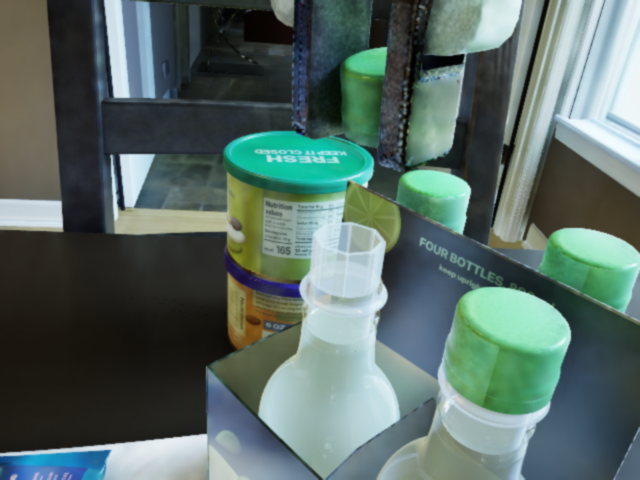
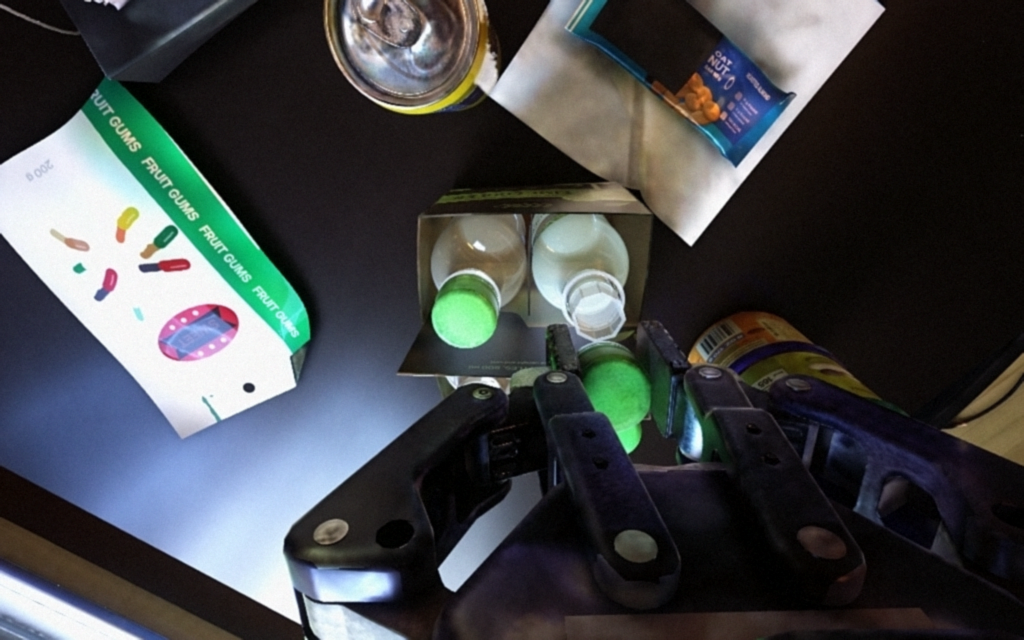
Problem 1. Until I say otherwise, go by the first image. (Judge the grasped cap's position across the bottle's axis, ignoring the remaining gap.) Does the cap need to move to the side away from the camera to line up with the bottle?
No
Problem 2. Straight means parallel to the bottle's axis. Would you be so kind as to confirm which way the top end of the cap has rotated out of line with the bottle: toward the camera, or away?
Toward
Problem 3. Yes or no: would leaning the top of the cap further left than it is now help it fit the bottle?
no
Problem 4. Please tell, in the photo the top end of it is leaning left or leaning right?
left
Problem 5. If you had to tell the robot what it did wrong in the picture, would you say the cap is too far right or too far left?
I'd say it's too far right.
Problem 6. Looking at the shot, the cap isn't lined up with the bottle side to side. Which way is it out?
Right
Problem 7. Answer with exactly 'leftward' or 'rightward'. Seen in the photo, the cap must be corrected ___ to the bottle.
leftward
